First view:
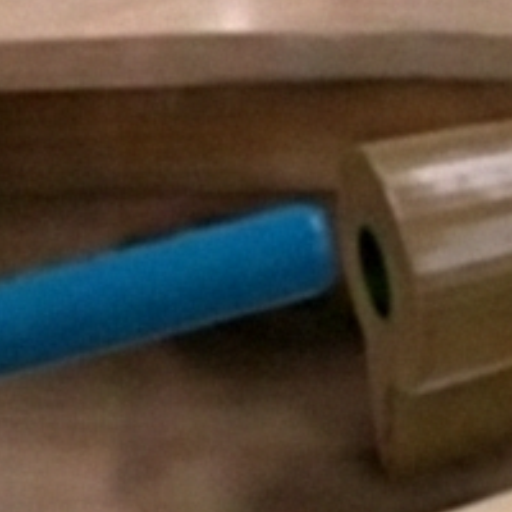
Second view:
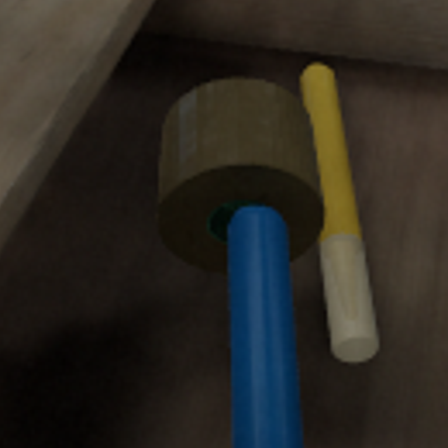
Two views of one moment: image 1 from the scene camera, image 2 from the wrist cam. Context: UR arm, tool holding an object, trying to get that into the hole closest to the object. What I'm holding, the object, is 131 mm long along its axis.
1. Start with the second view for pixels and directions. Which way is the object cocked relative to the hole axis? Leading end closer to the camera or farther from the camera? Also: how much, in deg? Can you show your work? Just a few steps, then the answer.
If it were straight, the object would be seen about 49° from end-on
It's seen about 54° from end-on
Its tail end leans 54 - 49 = 5° farther from the camera, so its leading end points closer to the camera
So: Closer, 5°
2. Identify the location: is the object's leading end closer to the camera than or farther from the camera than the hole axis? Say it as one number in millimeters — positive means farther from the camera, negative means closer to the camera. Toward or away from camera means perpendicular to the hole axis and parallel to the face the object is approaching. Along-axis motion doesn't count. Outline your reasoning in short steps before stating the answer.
The second view: leading end at (256, 218), hole at (241, 223)
The first view: leading end at (329, 241), hole at (373, 272)
Let g be the gap along the axis, d the offset away from the second view's camera, and s the offset to the right in the second view
s ≈ 3.9 mm
In the second view it looks -1.1 mm out along the axis: 0.76 g + 0.65 d - 0.01 s = -1.1
In the first view it looks -6.5 mm across the axis (down is positive): 0.75 d + 0.66 s = -6.5
Solving: g = 9.0 mm, d = -12.1 mm
So: -12.1
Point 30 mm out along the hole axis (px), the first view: (213, 307)
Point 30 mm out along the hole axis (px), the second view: (246, 316)
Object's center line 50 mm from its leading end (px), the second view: (264, 409)
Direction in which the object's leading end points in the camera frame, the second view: [-0.06, -0.69, 0.72]
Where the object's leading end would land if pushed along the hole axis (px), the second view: (254, 192)
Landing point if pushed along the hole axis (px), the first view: (380, 231)
